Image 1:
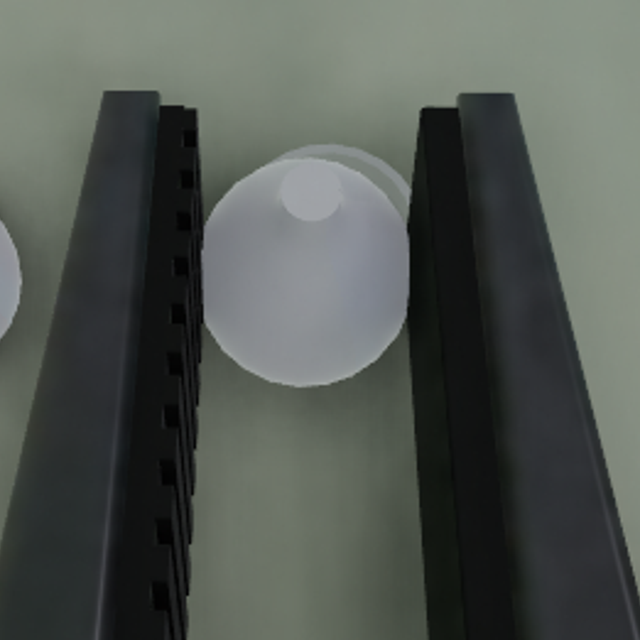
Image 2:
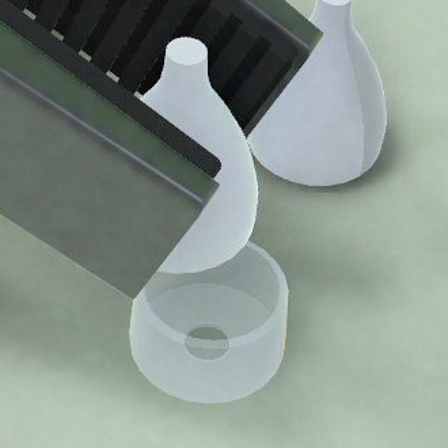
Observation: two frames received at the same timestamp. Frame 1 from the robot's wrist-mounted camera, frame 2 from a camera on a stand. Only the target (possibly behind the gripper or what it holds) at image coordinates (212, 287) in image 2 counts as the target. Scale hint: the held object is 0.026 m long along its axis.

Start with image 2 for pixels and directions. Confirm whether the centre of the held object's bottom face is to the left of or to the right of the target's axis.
Left
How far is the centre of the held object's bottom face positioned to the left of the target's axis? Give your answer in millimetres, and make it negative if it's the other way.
5.2
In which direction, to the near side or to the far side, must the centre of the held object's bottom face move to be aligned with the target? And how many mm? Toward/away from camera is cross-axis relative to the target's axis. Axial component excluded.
Near side, 5.2 mm
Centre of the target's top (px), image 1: (329, 233)
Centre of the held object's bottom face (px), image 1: (303, 282)
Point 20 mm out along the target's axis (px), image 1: (342, 164)
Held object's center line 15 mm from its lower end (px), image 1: (308, 234)
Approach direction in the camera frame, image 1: [-0.04, 0.32, 0.95]
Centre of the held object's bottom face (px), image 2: (175, 215)
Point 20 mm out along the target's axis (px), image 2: (222, 173)
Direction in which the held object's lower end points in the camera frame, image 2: [-0.08, 0.60, 0.79]
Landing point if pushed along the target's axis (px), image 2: (172, 252)
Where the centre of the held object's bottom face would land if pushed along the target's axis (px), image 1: (300, 301)
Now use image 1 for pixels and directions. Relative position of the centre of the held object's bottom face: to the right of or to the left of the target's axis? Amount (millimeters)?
Left, 1.6 mm
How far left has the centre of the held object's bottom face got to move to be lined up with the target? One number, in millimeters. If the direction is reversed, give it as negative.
-1.6
